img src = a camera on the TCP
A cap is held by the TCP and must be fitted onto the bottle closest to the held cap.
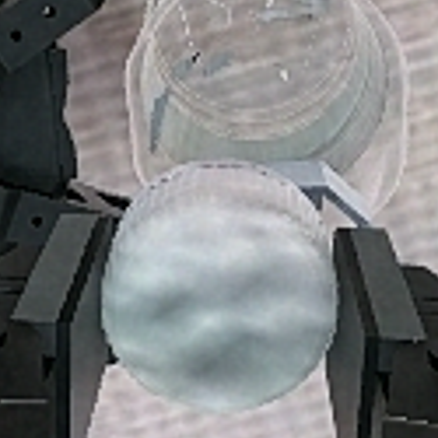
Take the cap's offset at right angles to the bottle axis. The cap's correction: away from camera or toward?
Away from the camera.
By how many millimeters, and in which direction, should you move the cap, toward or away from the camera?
4 mm away from the camera
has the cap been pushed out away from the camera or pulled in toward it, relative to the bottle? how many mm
pulled in toward the camera, 4 mm
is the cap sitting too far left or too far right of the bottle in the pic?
too far left
